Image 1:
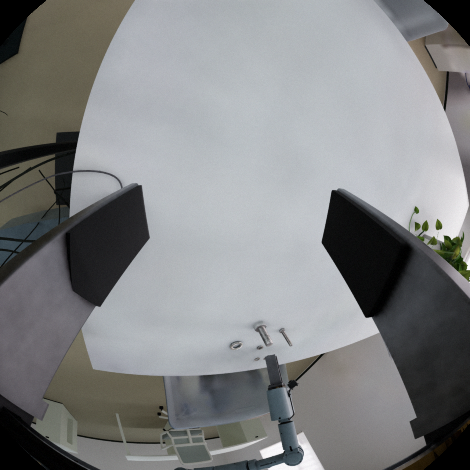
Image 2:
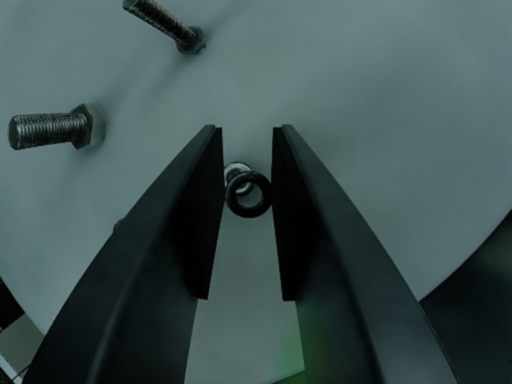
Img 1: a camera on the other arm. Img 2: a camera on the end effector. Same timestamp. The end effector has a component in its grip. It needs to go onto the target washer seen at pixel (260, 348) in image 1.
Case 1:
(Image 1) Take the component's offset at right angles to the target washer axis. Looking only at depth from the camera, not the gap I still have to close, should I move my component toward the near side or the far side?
Toward the near side.
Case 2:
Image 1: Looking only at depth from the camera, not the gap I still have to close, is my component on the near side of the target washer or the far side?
It's on the far side.
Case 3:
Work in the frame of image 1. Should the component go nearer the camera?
Yes
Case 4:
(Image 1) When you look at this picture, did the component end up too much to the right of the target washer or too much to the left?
right
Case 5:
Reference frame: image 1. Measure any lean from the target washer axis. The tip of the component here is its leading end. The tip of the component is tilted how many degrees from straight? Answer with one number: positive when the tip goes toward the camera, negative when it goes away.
+10°
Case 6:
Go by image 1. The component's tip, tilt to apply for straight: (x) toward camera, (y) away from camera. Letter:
y
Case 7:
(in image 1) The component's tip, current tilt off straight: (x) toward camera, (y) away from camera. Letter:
x
